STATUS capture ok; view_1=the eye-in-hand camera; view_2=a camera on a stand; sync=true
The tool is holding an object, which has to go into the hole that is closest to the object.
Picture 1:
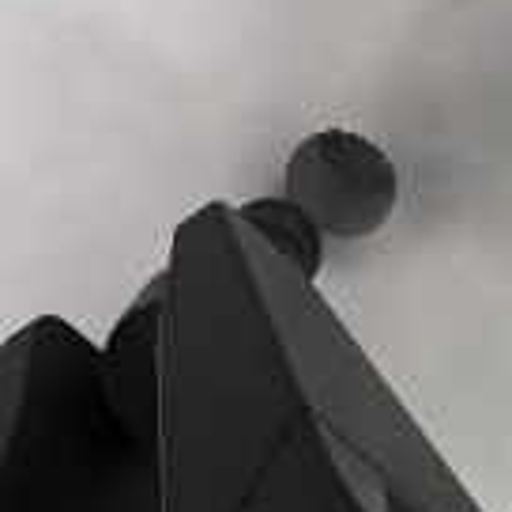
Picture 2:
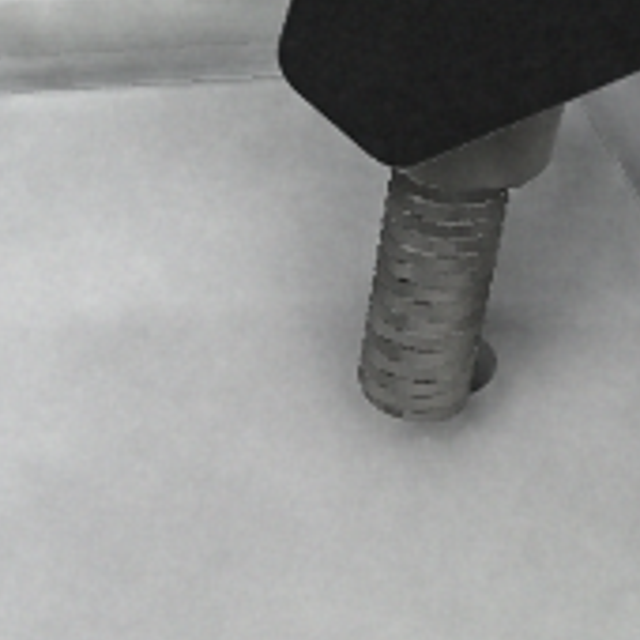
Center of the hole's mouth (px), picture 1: (340, 184)
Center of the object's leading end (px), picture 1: (273, 244)
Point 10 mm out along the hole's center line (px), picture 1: (305, 235)
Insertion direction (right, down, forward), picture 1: [0.34, -0.33, 0.88]
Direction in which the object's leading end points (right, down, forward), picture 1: [0.27, -0.26, 0.93]
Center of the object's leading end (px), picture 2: (412, 388)
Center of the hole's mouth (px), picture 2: (436, 355)
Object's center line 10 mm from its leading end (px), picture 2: (433, 273)
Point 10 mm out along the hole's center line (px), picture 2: (454, 251)
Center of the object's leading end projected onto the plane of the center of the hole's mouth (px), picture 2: (408, 411)
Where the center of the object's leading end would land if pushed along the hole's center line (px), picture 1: (281, 233)
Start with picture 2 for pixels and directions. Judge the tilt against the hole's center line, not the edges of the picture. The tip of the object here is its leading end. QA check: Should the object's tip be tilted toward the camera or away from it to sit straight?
The tip should be tilted 6.2° away from the camera.
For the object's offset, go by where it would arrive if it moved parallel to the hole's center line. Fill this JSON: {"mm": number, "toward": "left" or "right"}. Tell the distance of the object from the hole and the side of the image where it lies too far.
{"mm": 1.4, "toward": "left"}
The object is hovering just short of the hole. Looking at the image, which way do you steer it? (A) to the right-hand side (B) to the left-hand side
A
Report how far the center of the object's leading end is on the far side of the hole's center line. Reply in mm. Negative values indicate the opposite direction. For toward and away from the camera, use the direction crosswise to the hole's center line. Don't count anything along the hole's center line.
-6.7
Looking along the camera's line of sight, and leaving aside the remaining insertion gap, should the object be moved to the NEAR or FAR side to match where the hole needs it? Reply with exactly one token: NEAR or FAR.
FAR
